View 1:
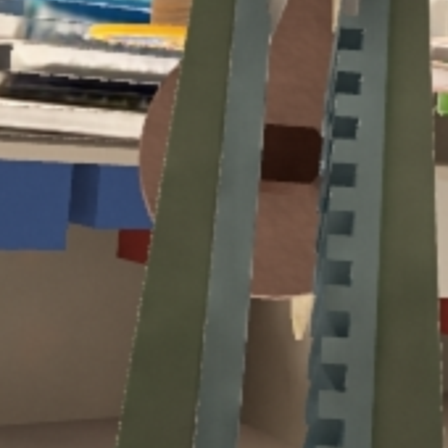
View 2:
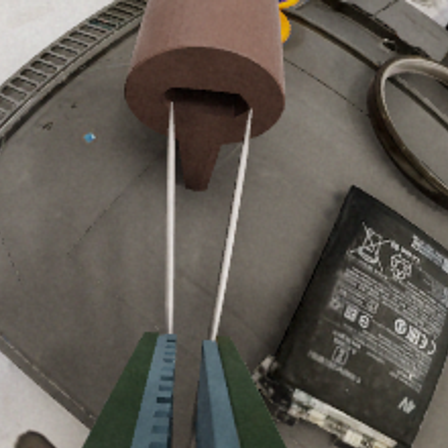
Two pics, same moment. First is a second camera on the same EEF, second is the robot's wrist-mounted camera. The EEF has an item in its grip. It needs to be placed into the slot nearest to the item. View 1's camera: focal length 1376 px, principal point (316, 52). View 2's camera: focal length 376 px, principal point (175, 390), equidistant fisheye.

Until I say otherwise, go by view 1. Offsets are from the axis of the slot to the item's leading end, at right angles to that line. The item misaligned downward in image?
Yes
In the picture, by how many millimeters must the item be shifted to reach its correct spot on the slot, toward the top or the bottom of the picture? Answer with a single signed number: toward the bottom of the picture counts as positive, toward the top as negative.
-3 mm
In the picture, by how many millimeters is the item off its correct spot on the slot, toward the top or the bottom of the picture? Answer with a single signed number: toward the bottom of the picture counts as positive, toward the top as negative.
+3 mm
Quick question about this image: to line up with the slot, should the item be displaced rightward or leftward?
It should be displaced rightward.
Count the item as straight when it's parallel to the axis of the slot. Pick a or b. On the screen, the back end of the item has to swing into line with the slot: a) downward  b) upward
a
